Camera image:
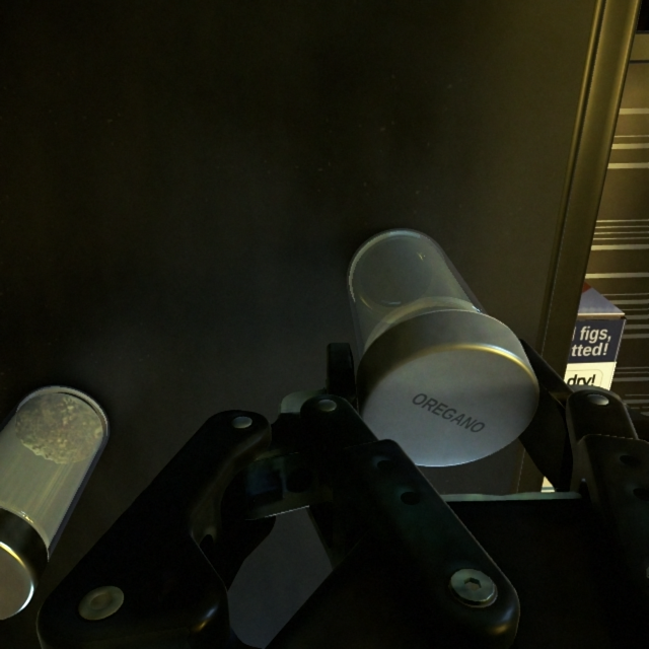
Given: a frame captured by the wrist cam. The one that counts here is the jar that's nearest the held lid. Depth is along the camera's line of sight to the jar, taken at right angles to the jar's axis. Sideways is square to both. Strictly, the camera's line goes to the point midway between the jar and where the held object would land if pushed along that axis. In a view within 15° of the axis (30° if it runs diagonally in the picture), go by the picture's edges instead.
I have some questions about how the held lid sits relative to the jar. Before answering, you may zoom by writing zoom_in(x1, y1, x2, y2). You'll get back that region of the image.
zoom_in(210, 140, 590, 520)
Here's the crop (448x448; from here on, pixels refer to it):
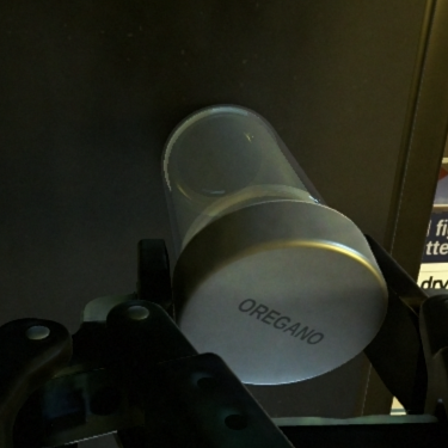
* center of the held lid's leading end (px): (270, 276)
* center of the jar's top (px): (263, 264)
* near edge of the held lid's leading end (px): (238, 206)
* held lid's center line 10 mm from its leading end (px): (278, 308)
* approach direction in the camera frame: [-0.04, -0.44, 0.90]
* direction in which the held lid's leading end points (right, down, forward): [-0.02, -0.63, 0.78]
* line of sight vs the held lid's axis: 46 deg
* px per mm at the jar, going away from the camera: 3.2
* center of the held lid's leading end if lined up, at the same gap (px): (282, 308)
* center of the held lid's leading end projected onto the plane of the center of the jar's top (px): (252, 234)
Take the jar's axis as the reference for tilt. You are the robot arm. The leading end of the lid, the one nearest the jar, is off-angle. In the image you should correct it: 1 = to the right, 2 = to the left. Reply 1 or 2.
2
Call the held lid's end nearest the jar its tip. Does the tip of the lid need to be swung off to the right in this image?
No.
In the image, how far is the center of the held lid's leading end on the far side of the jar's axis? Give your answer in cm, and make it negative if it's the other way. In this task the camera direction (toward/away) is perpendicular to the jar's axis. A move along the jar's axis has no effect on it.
-1.0
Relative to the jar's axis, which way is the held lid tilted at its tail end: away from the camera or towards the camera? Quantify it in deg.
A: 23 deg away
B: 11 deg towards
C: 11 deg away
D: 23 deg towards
C
